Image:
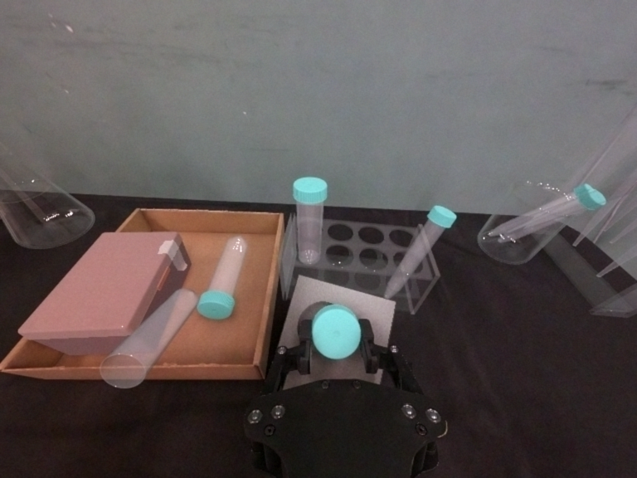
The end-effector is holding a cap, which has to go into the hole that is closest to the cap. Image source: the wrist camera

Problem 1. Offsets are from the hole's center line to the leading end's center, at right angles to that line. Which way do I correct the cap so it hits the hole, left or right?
left
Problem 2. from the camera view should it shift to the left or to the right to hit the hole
to the left
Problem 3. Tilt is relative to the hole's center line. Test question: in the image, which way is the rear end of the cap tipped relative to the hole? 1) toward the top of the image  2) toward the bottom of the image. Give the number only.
2
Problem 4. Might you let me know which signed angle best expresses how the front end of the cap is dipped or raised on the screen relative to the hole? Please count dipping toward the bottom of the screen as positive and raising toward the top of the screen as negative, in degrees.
-7°
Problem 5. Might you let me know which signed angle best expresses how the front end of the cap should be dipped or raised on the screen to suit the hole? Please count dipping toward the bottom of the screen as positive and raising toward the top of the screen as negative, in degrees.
+7°
